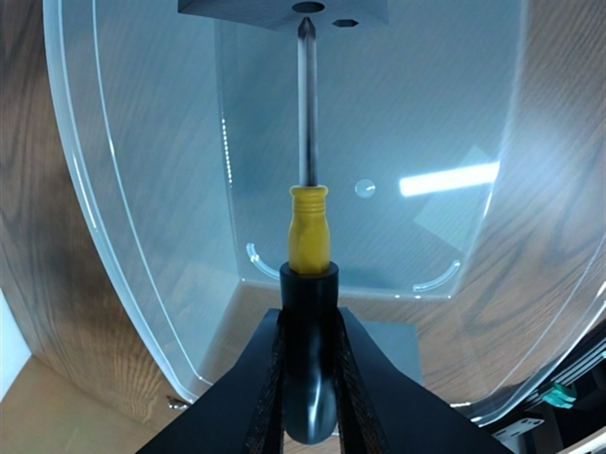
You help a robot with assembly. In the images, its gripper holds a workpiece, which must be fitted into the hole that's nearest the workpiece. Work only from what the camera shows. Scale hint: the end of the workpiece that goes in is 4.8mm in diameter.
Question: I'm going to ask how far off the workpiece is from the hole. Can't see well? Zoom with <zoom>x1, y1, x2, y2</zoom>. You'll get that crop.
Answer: <zoom>250, 0, 400, 150</zoom>
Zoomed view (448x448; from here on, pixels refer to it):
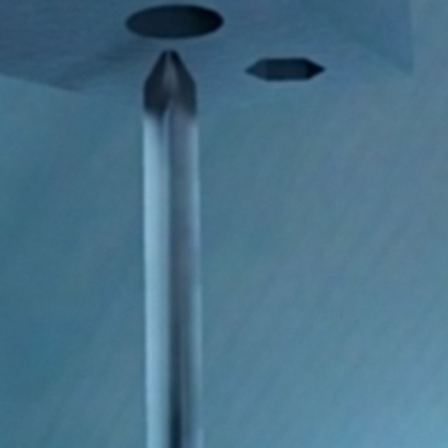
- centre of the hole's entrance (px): (174, 22)
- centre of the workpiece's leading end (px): (169, 51)
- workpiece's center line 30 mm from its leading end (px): (174, 354)
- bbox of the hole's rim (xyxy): [125, 4, 223, 39]
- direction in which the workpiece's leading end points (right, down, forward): [-0.01, -0.97, -0.23]
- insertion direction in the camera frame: [-0.03, -0.95, -0.32]
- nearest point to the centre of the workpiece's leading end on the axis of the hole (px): (175, 50)
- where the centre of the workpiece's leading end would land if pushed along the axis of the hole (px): (168, 23)

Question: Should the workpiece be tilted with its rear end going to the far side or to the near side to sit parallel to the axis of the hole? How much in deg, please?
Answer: far side, 5°

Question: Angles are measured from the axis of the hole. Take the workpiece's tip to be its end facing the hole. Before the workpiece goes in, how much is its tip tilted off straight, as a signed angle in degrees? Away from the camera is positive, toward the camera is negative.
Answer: +5°

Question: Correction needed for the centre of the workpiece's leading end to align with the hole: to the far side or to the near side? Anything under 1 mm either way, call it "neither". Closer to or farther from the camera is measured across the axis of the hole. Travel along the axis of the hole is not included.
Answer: neither

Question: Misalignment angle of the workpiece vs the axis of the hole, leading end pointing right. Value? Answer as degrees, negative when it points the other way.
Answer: +1

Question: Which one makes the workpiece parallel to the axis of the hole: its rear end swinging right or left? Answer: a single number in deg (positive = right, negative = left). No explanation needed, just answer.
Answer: +1

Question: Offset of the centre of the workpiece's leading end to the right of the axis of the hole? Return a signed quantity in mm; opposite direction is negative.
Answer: -0.6

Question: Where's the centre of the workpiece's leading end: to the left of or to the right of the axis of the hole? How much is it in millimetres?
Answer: left, 0.6 mm
